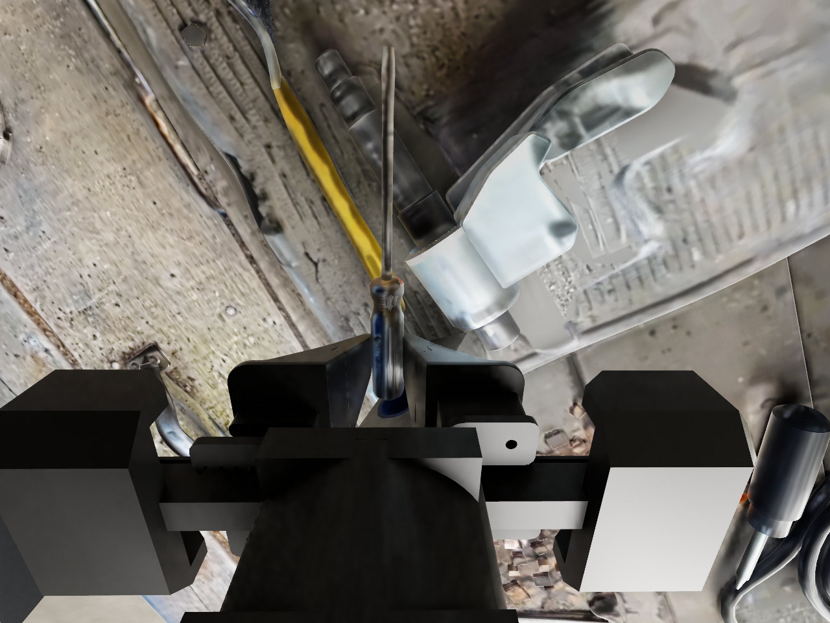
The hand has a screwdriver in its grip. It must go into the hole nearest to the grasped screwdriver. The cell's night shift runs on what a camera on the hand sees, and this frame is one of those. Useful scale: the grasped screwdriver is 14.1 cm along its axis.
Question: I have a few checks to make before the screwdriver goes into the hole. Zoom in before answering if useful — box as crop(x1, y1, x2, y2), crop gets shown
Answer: crop(300, 320, 460, 480)
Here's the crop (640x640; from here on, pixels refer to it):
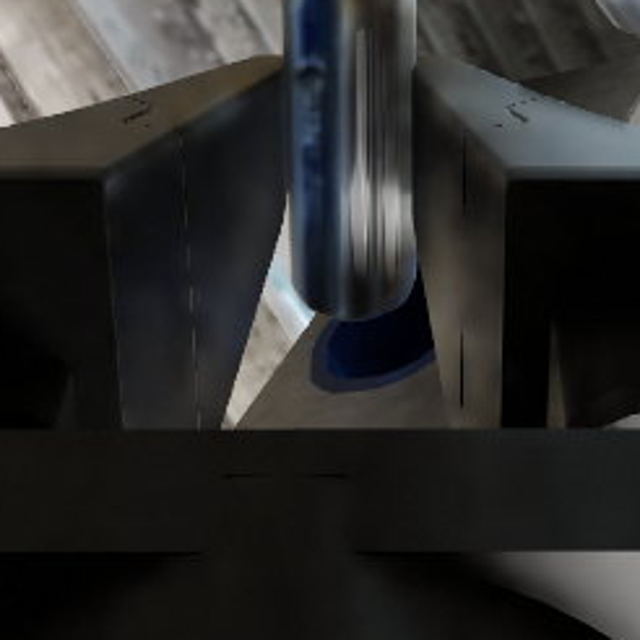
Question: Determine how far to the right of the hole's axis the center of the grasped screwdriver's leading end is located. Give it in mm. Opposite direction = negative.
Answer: -3.5
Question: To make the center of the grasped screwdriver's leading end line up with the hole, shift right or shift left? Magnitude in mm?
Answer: Right, 3.5 mm
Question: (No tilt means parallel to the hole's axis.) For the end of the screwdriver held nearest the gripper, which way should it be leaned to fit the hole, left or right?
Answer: left
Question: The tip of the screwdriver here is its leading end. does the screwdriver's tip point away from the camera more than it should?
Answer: yes
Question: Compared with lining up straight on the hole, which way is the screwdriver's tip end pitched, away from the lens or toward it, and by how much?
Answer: Away from the lens, 10.9°
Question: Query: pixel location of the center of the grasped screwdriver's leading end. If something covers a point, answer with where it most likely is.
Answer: (353, 301)
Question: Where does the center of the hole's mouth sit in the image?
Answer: (399, 321)
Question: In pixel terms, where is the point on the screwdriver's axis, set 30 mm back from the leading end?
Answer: (351, 69)
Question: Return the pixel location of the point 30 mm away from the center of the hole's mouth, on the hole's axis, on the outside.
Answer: (278, 112)
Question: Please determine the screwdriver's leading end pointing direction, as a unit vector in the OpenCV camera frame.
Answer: [-0.02, 0.93, 0.38]
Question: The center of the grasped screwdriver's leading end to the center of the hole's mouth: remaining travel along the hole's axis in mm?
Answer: 5.0 mm
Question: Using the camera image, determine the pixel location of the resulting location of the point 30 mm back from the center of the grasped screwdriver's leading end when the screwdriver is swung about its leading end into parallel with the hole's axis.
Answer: (228, 90)
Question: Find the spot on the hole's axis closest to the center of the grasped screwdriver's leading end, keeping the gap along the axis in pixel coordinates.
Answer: (380, 287)
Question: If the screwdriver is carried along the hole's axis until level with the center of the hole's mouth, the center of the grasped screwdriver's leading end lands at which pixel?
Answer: (372, 334)
